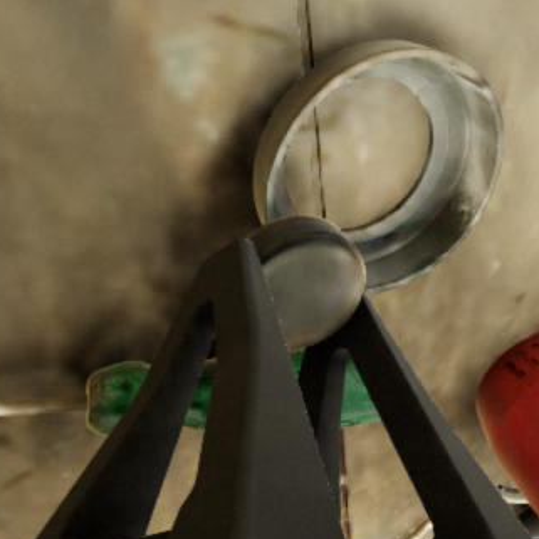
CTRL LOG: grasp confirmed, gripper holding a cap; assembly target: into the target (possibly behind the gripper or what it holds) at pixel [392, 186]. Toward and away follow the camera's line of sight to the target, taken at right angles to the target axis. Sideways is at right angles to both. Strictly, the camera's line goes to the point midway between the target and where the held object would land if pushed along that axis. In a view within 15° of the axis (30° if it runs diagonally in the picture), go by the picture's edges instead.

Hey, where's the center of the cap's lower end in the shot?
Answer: [288, 272]
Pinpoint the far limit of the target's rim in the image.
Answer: [442, 256]
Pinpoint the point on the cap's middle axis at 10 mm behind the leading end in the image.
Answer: [303, 296]
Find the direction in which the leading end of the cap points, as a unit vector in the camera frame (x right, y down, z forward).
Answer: [-0.36, -0.53, 0.77]
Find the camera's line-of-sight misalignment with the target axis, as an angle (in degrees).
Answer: 40 degrees
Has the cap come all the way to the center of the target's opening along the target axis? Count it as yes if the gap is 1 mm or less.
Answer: Yes
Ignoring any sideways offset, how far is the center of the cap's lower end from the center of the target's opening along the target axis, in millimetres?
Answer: 0.7 mm
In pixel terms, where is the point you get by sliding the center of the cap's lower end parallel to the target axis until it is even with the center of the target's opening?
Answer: [286, 270]
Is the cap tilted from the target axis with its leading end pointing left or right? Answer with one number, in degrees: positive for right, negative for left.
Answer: 1
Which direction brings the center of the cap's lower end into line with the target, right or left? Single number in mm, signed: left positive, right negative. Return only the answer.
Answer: -31.7
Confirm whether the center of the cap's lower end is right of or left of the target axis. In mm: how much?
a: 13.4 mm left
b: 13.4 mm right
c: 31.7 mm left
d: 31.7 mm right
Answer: c
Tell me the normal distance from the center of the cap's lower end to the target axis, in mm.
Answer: 31.7 mm
